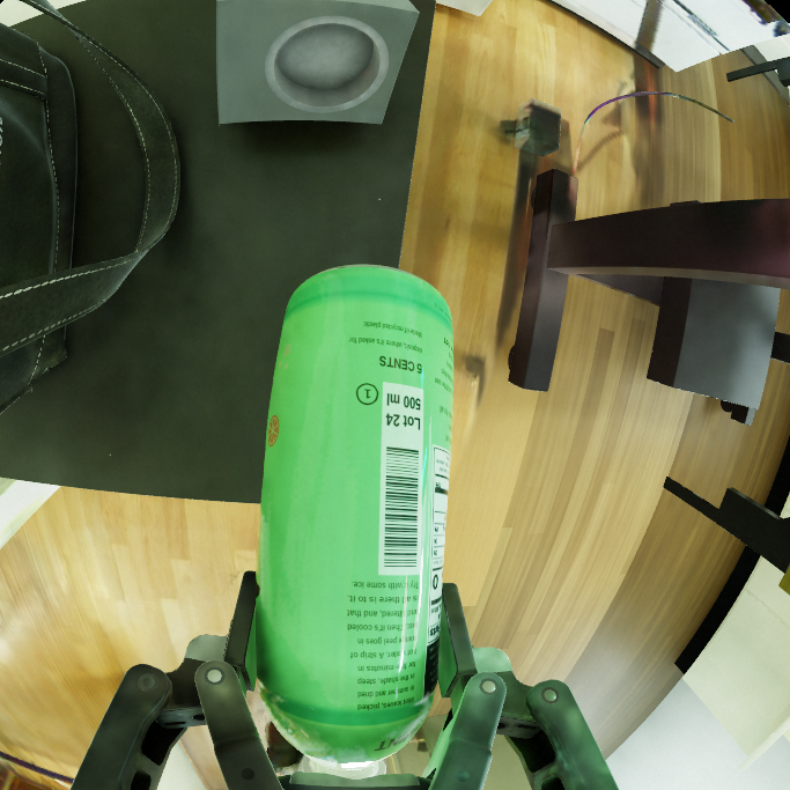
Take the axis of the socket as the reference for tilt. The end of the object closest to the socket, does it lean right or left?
It leans right.
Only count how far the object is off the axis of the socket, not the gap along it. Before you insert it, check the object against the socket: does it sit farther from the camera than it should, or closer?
Farther
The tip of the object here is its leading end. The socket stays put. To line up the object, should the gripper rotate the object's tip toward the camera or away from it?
Rotate the tip 3° toward the camera.
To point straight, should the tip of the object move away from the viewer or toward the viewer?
toward
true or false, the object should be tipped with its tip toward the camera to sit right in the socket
true
